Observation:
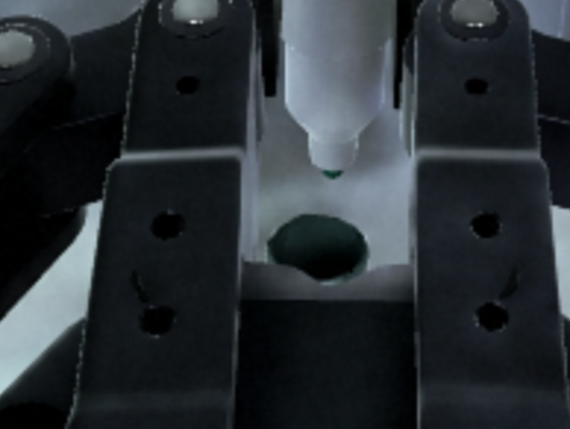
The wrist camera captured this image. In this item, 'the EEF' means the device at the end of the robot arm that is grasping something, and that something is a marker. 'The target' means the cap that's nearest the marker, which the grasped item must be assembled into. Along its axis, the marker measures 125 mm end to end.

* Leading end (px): (332,175)
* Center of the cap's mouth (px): (317,248)
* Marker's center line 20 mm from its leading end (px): (334,77)
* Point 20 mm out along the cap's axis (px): (318,149)
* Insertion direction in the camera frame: [-0.03, 0.90, 0.43]
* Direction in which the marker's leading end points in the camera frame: [-0.04, 0.85, 0.52]
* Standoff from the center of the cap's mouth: 16.8 mm
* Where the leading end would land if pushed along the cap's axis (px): (331,258)
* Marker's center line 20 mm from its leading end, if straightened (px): (334,68)

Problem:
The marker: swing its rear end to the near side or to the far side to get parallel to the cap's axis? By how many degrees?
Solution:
6° to the far side

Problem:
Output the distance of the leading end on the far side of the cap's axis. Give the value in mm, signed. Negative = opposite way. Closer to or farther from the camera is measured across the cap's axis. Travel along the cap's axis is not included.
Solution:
-2.4
